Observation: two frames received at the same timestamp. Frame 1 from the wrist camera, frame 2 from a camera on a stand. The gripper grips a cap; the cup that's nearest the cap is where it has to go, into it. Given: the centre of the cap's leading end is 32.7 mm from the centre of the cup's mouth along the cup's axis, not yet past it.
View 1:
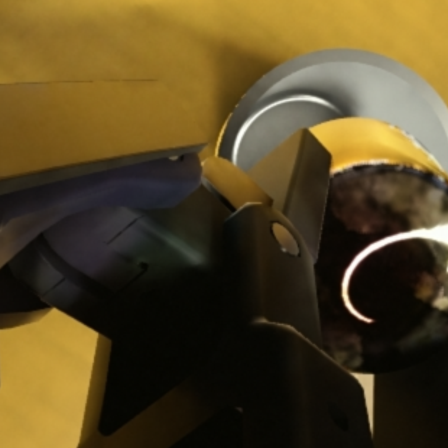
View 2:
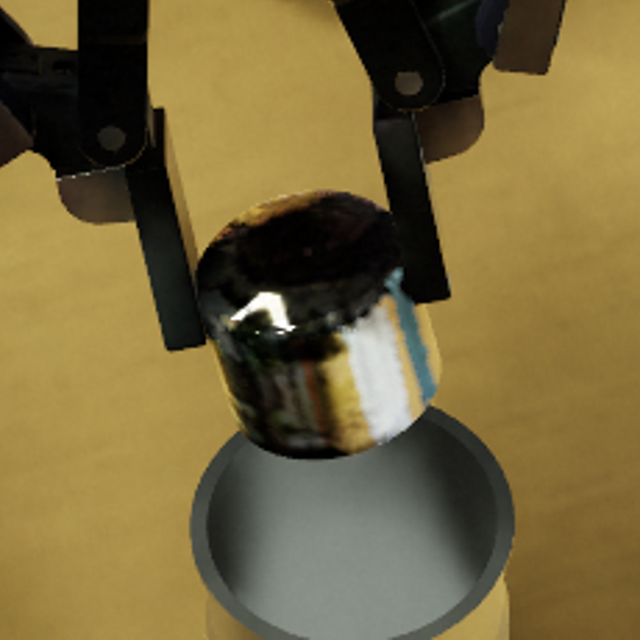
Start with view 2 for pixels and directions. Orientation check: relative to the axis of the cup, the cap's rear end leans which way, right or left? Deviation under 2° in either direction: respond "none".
left
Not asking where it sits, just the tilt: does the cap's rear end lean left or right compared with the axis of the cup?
left
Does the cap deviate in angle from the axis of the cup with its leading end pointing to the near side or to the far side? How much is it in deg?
near side, 12°
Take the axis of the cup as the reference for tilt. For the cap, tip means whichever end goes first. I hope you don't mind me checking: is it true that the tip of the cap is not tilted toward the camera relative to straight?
No
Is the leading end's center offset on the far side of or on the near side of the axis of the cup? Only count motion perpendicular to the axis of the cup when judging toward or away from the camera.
far side
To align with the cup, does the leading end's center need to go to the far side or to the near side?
near side
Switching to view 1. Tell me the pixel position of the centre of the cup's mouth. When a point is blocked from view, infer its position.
(343, 176)
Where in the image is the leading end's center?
(351, 211)
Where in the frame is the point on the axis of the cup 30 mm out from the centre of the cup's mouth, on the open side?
(369, 184)
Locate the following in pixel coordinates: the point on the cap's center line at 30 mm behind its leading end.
(377, 277)
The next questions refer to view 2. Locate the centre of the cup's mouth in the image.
(352, 524)
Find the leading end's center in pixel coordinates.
(336, 386)
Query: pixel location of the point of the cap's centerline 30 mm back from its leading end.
(297, 259)
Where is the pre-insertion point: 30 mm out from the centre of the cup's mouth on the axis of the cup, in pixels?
(346, 424)
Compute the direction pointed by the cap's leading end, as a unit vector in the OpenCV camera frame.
[0.22, 0.77, 0.60]
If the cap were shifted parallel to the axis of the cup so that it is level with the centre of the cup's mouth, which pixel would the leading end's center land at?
(343, 495)
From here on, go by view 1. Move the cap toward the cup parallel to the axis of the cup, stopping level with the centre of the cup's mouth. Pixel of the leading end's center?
(325, 198)
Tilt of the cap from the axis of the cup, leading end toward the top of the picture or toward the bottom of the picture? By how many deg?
up, 15°
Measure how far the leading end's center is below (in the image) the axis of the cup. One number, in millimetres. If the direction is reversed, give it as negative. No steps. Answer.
5.0
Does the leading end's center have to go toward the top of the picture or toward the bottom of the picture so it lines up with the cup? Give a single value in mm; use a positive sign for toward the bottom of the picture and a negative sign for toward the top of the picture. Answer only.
-5.0
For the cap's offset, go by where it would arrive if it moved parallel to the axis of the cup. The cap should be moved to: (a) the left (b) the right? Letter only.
b
